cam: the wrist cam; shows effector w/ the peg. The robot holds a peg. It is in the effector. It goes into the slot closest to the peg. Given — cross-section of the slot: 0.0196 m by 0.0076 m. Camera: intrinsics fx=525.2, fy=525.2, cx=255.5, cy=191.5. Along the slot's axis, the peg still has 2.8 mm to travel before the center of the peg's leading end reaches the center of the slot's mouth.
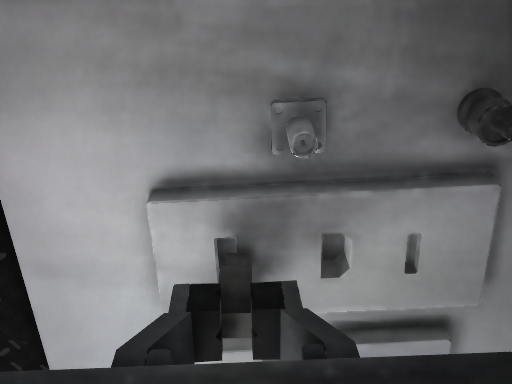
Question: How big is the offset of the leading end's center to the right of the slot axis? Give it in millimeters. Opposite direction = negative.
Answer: 4
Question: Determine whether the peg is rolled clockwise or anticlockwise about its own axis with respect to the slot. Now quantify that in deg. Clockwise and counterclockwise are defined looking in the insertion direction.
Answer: 2.1° clockwise
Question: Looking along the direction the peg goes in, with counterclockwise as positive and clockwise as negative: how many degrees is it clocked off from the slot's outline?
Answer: -2.1°
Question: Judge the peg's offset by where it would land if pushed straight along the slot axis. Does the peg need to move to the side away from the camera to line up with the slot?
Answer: No
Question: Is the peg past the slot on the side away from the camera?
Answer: Yes
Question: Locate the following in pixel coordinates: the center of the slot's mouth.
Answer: (226, 261)
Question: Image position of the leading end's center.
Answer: (237, 274)
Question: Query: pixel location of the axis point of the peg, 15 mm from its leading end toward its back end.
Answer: (236, 303)
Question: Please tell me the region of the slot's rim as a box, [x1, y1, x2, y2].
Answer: [213, 237, 239, 285]
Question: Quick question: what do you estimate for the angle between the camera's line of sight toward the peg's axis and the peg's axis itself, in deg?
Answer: 36.1
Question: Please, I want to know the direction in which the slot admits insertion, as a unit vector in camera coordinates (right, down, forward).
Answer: [-0.03, -0.44, 0.90]
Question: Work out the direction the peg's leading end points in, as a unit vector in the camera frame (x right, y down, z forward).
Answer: [-0.03, -0.46, 0.89]
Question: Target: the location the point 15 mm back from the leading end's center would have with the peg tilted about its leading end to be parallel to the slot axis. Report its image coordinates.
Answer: (236, 302)
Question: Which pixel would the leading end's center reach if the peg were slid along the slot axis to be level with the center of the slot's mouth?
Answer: (237, 270)
